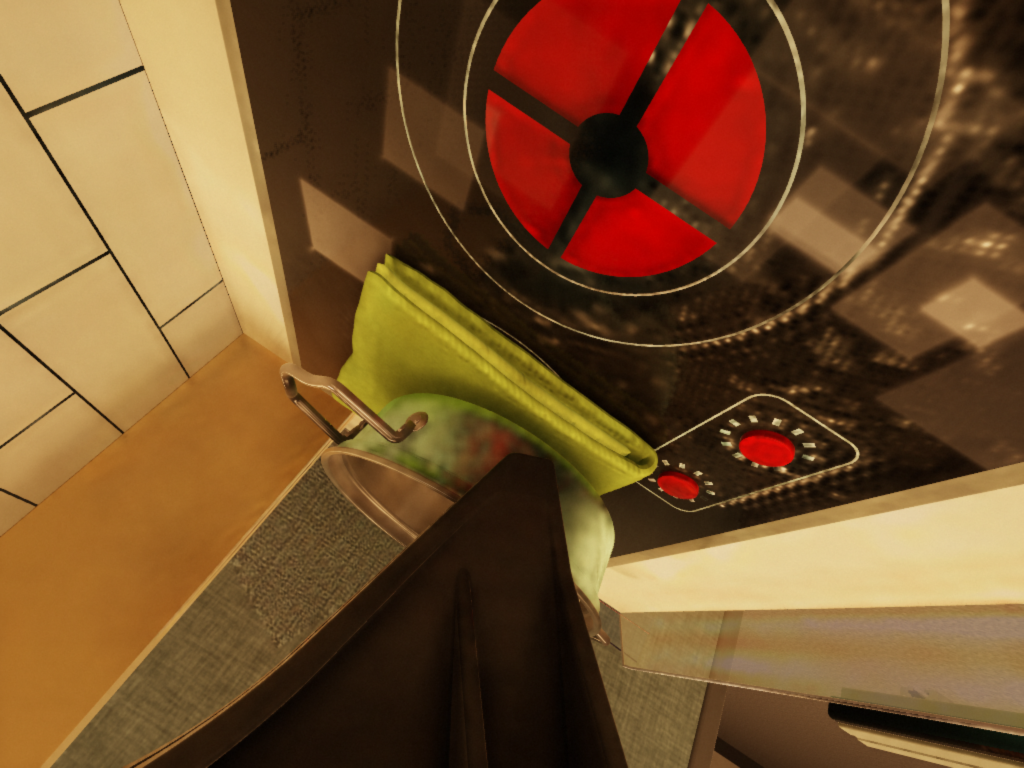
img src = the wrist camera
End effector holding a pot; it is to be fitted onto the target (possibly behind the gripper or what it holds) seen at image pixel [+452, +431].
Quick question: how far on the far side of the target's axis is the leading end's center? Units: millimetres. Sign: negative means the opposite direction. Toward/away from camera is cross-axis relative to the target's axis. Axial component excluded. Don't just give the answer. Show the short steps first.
Leading end at (497, 473), target at (452, 431)
Gap along the axis ≈ 8.1 mm
Pushed straight on, it lands at (508, 455)
Its miss has a component of 11.3 px nearer to the camera
Scale that way ≈ 1.1 px/mm
Offset = 11.3 / 1.1 = 10.3 mm
=> -10.3
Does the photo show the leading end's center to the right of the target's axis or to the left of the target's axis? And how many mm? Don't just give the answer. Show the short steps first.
Leading end at (497, 473), target at (452, 431)
Gap along the axis ≈ 8.1 mm
Pushed straight on, it lands at (508, 455)
Its miss has a component of 59.7 px to the right
Scale that way ≈ 2.74 px/mm
Offset = 59.7 / 2.74 = 21.8 mm
=> 21.8 mm right
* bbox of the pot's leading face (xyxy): [397, 389, 612, 542]
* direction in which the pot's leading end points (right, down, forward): [0.48, -0.71, 0.52]
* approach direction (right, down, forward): [0.47, -0.71, 0.53]
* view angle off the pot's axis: 69°
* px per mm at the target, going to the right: 2.7
